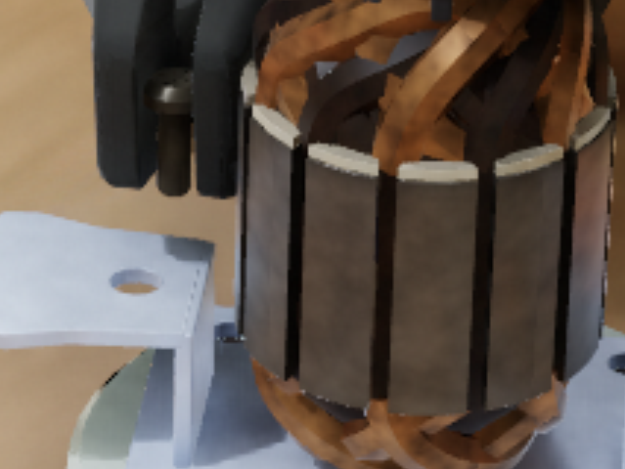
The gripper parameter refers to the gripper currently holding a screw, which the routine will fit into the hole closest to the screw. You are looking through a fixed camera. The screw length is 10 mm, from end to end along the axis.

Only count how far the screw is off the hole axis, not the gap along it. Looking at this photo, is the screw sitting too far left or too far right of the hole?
It's sitting too far right.
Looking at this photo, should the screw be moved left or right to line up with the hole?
It should be moved left.
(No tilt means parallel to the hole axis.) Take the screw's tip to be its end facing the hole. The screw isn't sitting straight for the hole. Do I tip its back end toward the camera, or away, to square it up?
Toward
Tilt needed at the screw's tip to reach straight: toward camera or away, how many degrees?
Away, 5°
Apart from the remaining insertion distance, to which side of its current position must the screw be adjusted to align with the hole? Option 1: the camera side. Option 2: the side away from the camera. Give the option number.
1
